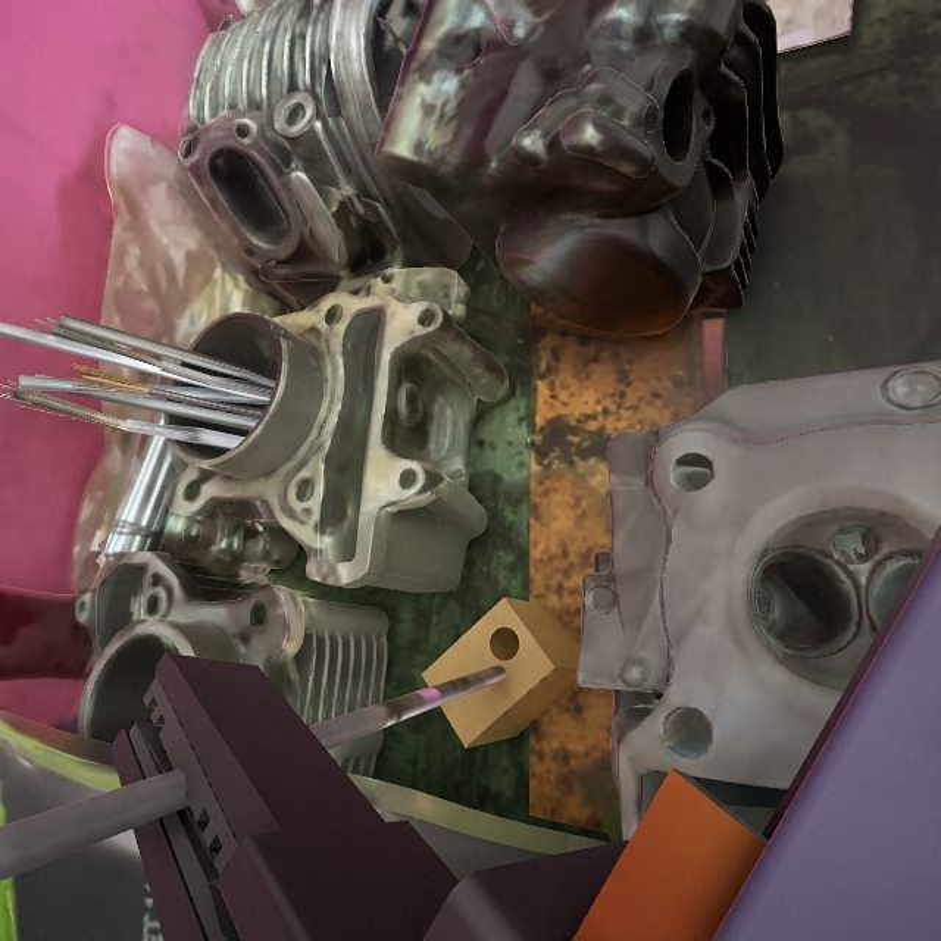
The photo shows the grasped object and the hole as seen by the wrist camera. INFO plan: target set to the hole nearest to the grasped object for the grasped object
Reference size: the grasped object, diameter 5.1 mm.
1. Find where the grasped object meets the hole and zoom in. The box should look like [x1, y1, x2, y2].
[420, 600, 580, 760]
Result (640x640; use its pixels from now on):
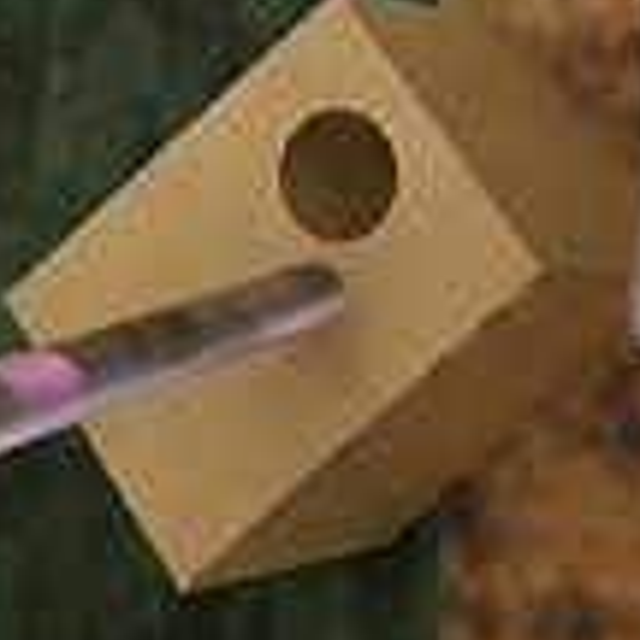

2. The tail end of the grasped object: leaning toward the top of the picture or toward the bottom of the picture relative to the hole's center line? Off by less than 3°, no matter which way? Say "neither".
Down

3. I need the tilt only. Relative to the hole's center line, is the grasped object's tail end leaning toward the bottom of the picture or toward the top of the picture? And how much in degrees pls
5° down

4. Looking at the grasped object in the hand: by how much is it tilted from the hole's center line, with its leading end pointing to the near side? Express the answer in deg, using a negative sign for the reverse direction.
-8

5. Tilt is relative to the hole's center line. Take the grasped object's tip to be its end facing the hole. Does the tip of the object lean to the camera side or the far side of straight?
It leans to the far side, by 8°.

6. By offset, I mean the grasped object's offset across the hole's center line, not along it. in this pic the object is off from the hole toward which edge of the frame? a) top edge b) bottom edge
b
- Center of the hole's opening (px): [338, 175]
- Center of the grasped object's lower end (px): [320, 290]
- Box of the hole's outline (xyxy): [279, 108, 398, 243]
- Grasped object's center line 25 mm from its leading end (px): [218, 327]
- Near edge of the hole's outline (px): [398, 175]
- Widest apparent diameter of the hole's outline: 135 px
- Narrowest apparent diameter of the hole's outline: 118 px
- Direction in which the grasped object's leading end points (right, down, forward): [0.34, 0.19, 0.92]
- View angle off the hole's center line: 25°
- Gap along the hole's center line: 2 mm
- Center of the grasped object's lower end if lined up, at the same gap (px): [326, 174]
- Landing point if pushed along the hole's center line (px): [331, 290]
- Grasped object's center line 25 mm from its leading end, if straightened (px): [173, 296]
